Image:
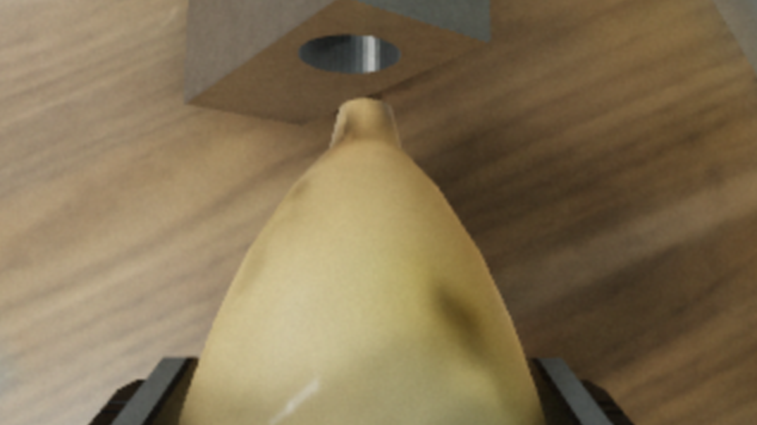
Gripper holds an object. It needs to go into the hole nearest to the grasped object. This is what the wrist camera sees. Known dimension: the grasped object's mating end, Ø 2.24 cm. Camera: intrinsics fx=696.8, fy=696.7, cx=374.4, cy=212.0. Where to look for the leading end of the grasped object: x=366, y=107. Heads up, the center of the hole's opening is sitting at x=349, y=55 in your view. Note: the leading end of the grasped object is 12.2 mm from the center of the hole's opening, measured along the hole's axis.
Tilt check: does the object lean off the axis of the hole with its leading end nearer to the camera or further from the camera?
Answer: Further
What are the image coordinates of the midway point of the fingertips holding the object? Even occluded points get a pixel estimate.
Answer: x=363, y=398
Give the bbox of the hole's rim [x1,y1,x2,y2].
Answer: [297, 34, 400, 73]
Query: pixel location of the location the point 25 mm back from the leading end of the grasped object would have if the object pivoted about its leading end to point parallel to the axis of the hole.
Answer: x=365, y=217
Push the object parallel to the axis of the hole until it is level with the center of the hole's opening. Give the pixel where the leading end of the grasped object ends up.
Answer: x=366, y=55
